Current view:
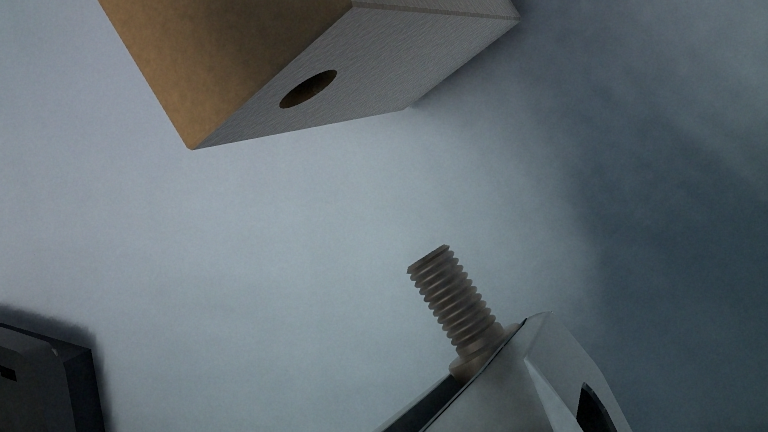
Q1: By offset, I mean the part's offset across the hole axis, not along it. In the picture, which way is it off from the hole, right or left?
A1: right

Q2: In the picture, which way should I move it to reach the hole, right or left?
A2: left

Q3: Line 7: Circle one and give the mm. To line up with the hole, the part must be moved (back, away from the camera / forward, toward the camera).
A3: Forward, toward the camera, 2.5 mm

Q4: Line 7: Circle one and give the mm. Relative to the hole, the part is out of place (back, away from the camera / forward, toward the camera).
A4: Back, away from the camera, 2.5 mm
